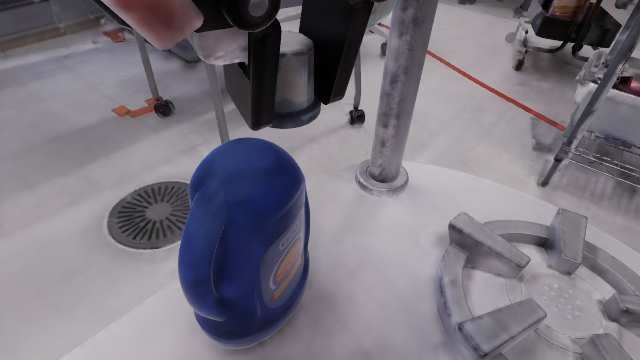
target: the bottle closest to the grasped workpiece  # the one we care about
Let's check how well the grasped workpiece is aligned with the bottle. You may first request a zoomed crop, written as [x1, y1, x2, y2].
[180, 0, 440, 260]
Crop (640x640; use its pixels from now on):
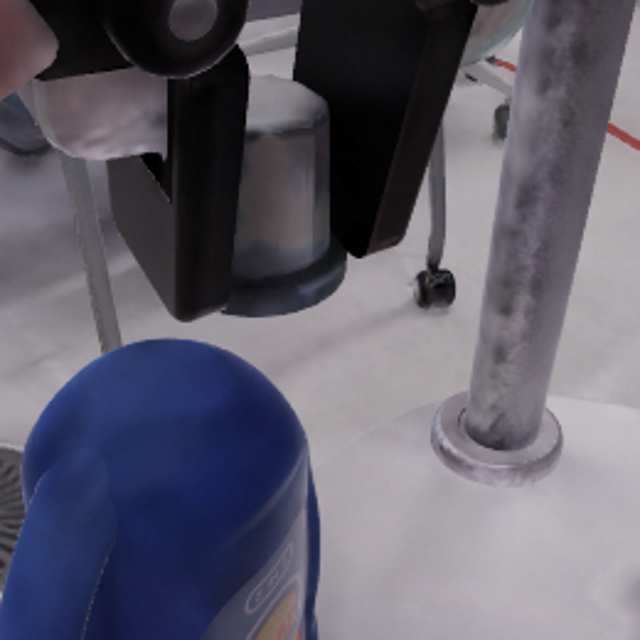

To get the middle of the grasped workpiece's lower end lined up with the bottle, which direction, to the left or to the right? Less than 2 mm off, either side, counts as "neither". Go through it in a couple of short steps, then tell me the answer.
Leading end at (254, 267), bottle at (158, 377)
Gap along the axis ≈ 22.8 mm
Pushed straight on, it lands at (257, 394)
Its miss has a component of 97.9 px to the right
Scale that way ≈ 6.27 px/mm
Offset = 97.9 / 6.27 = 15.6 mm
Answer: Left

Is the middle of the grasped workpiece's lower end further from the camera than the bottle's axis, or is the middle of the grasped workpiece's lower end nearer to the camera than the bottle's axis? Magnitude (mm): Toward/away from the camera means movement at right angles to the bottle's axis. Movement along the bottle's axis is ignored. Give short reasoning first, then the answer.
Leading end at (254, 267), bottle at (158, 377)
Gap along the axis ≈ 22.8 mm
Pushed straight on, it lands at (257, 394)
Its miss has a component of 22.5 px nearer to the camera
Scale that way ≈ 3.69 px/mm
Offset = 22.5 / 3.69 = 6.1 mm
Answer: 6.1 mm nearer
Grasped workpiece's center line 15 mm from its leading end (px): (253, 168)
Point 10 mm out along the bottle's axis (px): (152, 325)
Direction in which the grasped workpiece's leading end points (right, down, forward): [-0.06, 0.74, 0.68]
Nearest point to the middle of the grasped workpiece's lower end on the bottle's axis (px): (144, 251)
